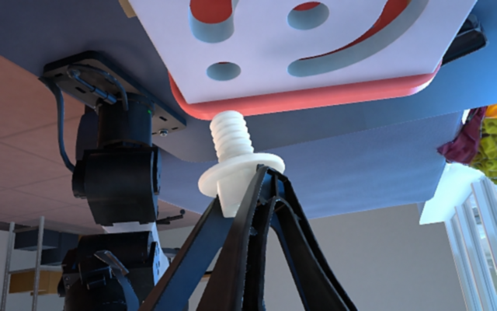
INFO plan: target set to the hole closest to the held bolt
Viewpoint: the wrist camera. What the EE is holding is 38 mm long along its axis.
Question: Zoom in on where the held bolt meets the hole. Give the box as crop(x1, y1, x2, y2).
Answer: crop(130, 0, 370, 240)
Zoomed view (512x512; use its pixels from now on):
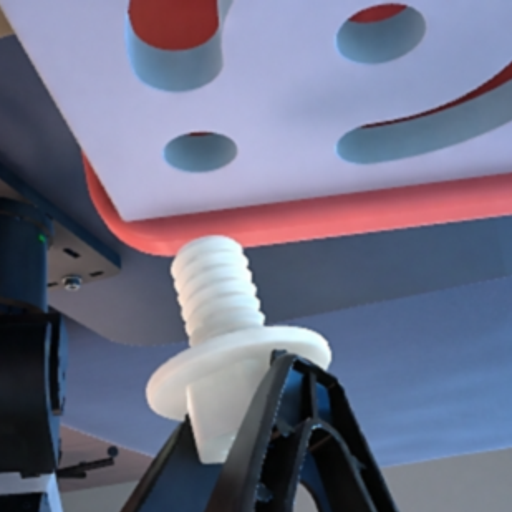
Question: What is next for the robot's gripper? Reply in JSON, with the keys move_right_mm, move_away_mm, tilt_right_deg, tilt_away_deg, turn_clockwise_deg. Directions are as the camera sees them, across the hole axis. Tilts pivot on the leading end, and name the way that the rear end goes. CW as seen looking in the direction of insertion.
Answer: {"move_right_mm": 0.5, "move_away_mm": 8.9, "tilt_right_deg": -9, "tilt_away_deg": 5, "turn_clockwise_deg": 0}
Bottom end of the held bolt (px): (205, 250)
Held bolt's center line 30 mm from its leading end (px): (245, 396)
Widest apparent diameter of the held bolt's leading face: 69 px
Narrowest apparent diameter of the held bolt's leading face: 35 px
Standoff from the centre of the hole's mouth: 26.7 mm
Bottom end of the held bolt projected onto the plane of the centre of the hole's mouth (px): (196, 129)
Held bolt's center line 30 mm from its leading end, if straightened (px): (217, 405)
